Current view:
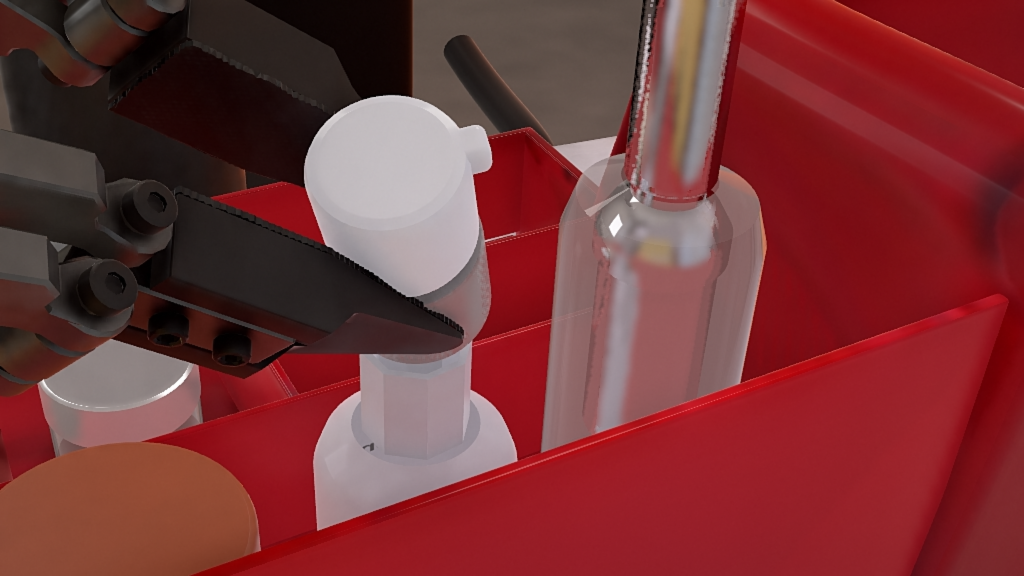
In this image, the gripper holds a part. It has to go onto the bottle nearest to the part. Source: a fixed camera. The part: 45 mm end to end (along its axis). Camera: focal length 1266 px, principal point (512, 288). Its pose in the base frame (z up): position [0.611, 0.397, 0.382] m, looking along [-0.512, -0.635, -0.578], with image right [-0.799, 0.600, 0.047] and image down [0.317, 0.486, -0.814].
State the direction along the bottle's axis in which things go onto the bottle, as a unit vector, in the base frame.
[0.00, 0.00, -1.00]
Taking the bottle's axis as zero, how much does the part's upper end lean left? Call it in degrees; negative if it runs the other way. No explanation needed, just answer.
6
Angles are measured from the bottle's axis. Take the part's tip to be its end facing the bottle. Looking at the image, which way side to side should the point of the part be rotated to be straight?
Left
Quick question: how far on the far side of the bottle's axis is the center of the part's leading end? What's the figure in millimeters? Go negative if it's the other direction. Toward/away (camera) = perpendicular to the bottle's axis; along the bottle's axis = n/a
0
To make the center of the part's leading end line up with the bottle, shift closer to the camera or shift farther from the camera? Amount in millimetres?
0 mm
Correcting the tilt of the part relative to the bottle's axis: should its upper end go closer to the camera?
No
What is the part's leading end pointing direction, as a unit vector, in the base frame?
[-0.34, -0.32, -0.88]
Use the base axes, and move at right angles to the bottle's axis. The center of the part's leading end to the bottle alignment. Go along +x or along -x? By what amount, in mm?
+x, 1 mm
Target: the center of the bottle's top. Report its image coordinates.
(416, 343)
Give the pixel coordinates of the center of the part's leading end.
(419, 300)
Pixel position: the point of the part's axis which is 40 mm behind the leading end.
(389, 177)
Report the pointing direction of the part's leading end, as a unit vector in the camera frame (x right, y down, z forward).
[0.04, 0.46, 0.89]
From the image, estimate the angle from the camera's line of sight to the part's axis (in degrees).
27°
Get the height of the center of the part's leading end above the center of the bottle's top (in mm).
9 mm
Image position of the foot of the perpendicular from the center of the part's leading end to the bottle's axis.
(416, 301)
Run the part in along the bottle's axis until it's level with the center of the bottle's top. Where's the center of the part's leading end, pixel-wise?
(419, 342)
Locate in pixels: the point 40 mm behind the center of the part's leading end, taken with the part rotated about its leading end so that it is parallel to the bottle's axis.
(421, 92)
